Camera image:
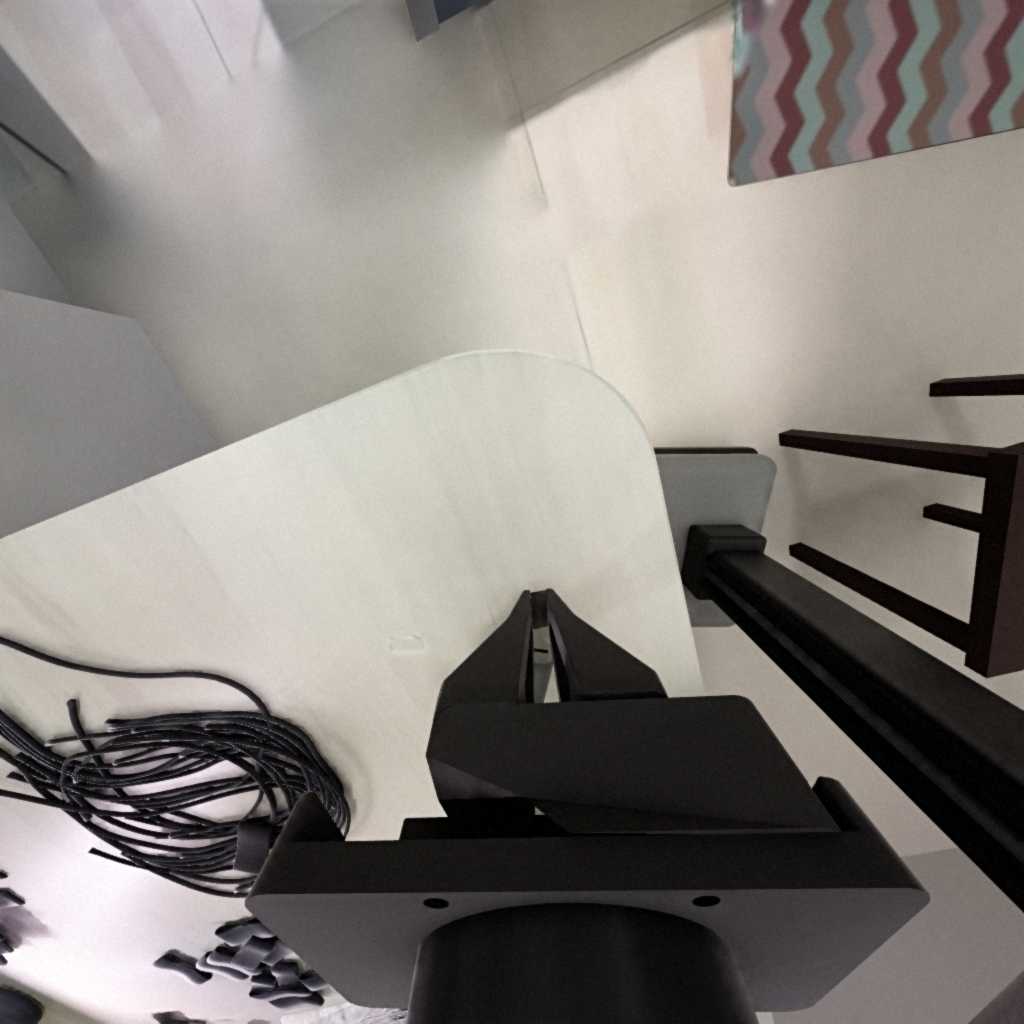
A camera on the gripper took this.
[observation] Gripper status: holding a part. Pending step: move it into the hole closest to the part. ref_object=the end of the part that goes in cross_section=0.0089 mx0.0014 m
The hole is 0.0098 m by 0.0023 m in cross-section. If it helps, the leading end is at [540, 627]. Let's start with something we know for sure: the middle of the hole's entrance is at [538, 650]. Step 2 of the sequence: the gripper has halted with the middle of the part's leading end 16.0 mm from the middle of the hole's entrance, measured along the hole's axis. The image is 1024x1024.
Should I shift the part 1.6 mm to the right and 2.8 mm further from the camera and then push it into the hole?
Not yet. Swing the part's tail end 14 degrees to the right and 5 degrees further from the camera, pivoting on its leading end. Twist it 9 degrees clockwise, as seen from its tail end. Then make that move, and slide it straight in.

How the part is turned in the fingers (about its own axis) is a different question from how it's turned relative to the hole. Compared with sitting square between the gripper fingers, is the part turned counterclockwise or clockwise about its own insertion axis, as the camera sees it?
Counterclockwise

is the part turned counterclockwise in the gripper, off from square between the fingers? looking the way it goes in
yes

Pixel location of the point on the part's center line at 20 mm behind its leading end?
[537, 592]

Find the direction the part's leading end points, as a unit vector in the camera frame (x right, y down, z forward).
[0.11, 0.93, 0.35]

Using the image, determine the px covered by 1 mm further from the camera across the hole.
1.4

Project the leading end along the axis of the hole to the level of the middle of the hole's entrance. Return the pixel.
[534, 653]
